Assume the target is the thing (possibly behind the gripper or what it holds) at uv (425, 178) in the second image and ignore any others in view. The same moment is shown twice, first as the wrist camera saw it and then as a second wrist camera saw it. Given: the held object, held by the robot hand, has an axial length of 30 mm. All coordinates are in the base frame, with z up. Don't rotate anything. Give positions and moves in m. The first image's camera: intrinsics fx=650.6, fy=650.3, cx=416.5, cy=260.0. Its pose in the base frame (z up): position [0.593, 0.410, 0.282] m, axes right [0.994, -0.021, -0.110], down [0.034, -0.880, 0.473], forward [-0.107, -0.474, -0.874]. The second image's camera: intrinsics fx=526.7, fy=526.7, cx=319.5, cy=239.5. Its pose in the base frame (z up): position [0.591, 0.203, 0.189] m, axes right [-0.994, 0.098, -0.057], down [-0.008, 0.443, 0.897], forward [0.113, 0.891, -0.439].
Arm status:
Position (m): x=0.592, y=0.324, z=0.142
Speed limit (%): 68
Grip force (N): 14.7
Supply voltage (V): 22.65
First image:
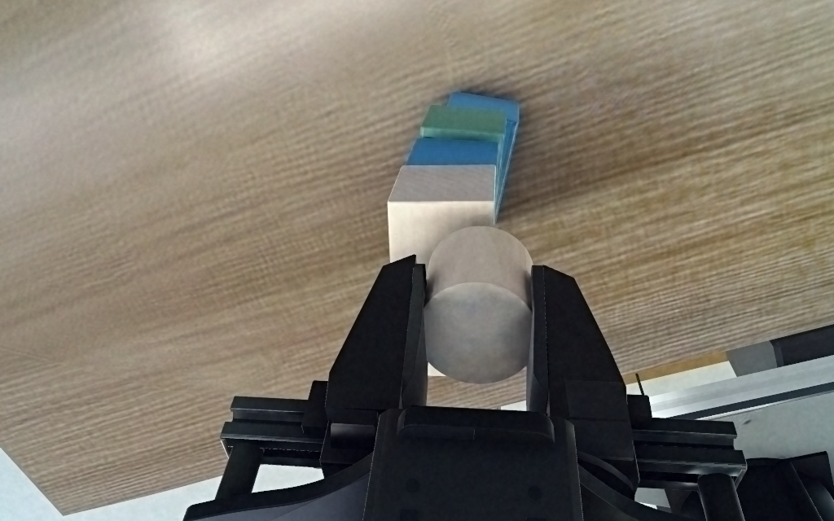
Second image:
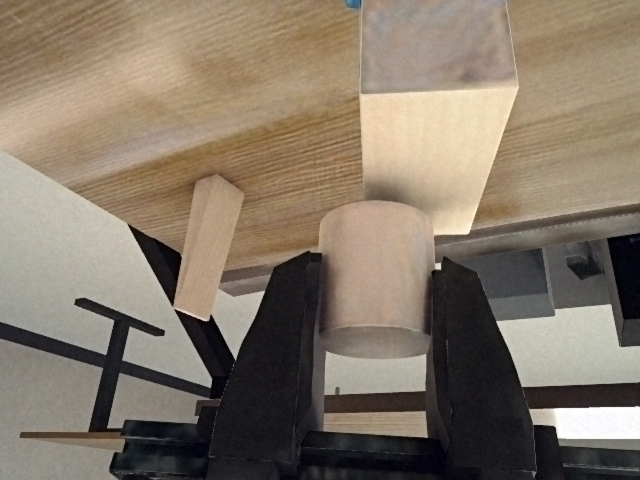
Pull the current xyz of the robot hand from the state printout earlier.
x=0.592, y=0.324, z=0.142
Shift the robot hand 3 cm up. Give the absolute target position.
x=0.592, y=0.324, z=0.172
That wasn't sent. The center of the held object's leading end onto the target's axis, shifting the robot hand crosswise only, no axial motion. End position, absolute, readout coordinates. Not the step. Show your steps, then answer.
Now at x=0.592, y=0.324, z=0.142
Move by x=-0.012, y=-0.012, z=0.000
x: 0.592 - 0.012 = 0.580
y: 0.324 - 0.012 = 0.312
z: 0.142 + 0.000 = 0.142
Final answer: x=0.580, y=0.312, z=0.142
